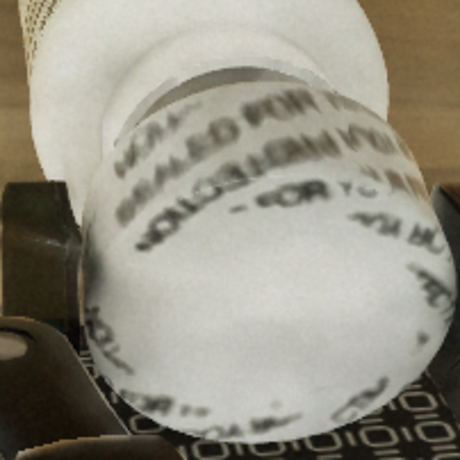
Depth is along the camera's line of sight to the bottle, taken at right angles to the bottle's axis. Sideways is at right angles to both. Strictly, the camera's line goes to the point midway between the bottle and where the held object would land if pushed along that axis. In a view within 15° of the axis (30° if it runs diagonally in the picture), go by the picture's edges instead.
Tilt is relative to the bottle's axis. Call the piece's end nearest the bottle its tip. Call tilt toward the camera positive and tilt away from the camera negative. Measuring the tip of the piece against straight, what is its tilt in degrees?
+15°
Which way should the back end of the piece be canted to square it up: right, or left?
It should be canted right.
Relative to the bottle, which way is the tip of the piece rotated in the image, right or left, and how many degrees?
Right, 6 degrees
